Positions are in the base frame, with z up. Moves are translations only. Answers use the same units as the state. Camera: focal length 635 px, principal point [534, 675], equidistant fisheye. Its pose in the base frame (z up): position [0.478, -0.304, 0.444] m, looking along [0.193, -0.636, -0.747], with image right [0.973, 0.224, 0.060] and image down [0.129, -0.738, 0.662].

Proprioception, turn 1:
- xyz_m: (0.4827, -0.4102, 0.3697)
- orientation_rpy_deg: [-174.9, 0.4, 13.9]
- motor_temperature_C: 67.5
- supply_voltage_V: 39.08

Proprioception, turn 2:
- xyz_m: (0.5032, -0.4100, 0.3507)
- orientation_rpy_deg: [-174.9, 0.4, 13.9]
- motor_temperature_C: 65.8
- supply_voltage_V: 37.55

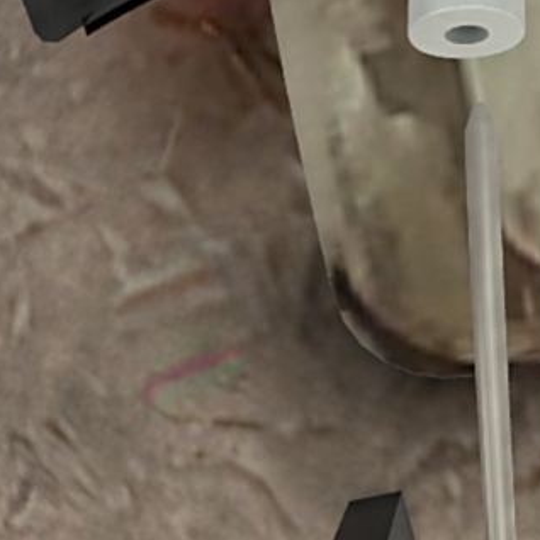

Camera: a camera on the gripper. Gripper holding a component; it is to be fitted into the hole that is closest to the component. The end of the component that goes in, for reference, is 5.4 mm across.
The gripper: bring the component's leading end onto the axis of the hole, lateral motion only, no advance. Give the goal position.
(0.5011, -0.4083, 0.3591)
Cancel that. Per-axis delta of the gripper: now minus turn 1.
(0.0205, 0.0002, -0.0190)
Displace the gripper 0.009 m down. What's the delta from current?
(0.0000, 0.0000, -0.0090)
